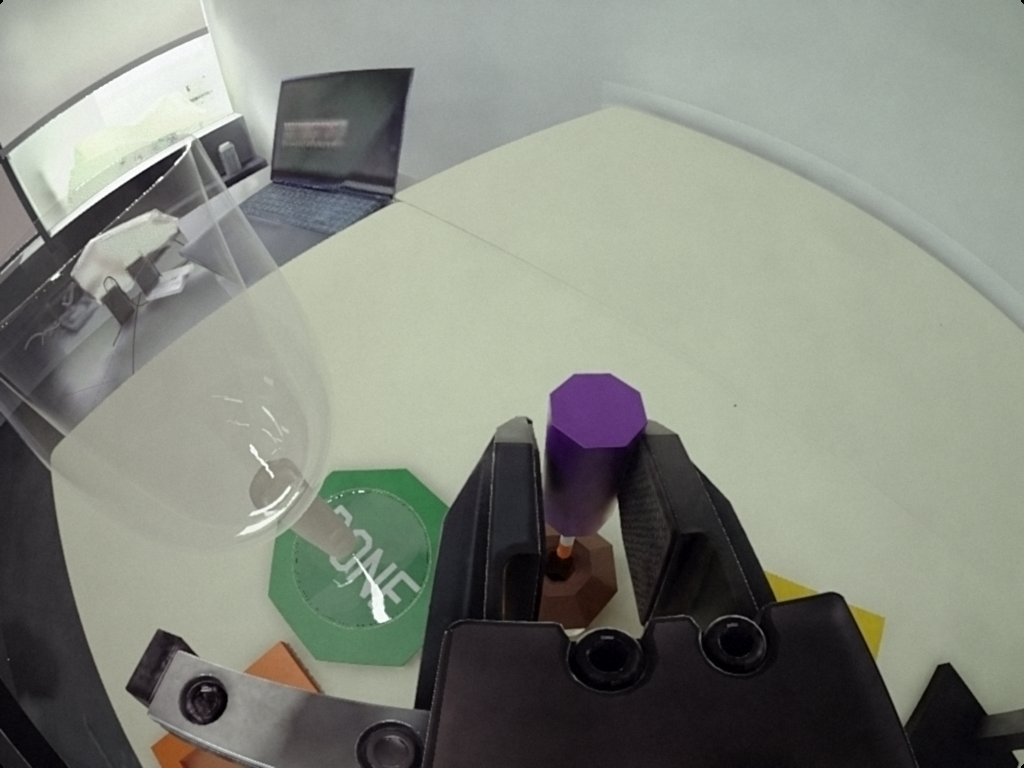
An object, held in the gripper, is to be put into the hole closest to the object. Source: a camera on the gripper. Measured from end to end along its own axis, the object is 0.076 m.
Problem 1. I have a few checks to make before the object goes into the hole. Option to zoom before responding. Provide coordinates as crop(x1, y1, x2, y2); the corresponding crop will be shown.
crop(510, 510, 610, 610)
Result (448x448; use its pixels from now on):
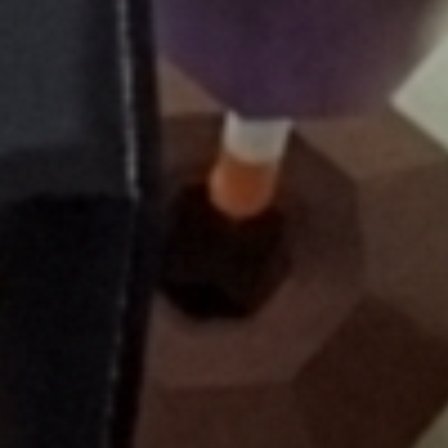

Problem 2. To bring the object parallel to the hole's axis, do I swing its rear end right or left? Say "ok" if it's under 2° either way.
ok

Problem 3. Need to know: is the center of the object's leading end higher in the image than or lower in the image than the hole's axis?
higher

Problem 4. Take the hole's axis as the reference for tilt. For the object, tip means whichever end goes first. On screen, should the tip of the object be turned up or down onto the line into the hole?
up

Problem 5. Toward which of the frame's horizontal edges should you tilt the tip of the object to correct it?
Toward the top edge

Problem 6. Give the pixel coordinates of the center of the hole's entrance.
[220, 246]

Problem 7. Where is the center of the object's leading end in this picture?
[239, 196]

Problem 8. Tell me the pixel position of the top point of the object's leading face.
[238, 169]

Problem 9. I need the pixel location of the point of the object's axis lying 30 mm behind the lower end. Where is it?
[284, 23]

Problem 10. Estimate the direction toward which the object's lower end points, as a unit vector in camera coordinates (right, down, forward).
[0.01, 0.68, 0.74]

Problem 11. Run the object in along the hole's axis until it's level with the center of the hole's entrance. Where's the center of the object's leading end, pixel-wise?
[231, 220]

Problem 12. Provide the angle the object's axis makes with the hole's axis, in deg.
6°
